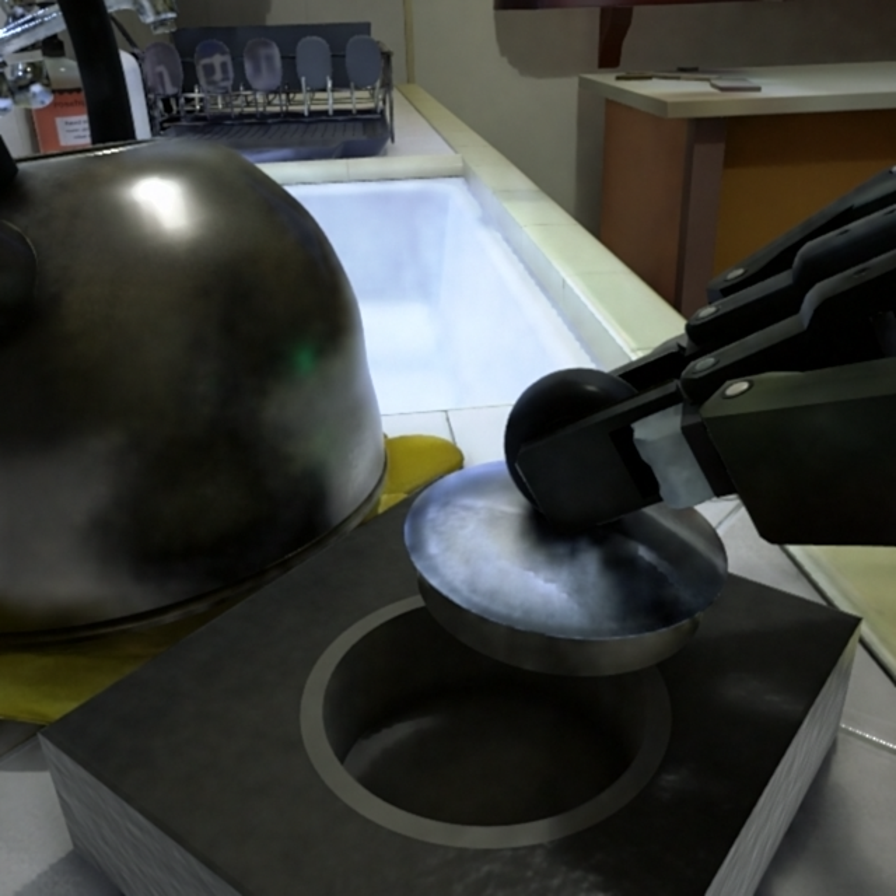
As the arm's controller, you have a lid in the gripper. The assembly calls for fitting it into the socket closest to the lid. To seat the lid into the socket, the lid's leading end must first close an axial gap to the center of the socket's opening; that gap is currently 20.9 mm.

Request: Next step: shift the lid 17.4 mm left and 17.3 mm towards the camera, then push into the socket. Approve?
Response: Not yet. Swing the lid's rear end 4.6° left, pivoting on its leading end. Then make that move, and slide it straight in.
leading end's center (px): [558, 579]
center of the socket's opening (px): [484, 693]
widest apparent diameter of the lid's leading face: 287 px
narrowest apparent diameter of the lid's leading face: 166 px
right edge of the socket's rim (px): [647, 698]
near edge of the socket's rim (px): [475, 826]
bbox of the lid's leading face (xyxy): [417, 505, 702, 676]
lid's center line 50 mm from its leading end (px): [582, 388]
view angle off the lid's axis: 55.0°
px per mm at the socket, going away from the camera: 3.0
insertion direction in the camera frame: [0.03, 0.89, 0.45]
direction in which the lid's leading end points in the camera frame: [-0.05, 0.89, 0.46]
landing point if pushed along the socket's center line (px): [556, 648]
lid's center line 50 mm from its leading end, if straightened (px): [564, 387]
